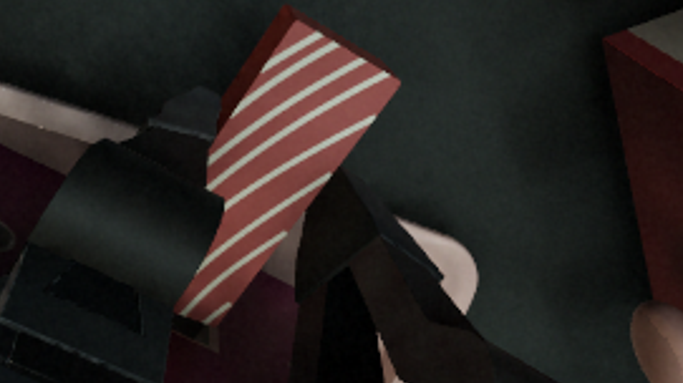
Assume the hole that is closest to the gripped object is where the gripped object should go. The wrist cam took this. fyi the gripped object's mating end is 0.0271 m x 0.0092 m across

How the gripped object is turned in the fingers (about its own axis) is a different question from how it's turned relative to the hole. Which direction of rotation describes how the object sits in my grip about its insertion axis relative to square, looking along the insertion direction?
Counterclockwise
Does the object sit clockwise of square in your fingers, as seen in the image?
No
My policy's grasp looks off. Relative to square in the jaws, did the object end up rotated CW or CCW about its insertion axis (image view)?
CCW
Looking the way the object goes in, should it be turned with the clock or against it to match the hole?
With it
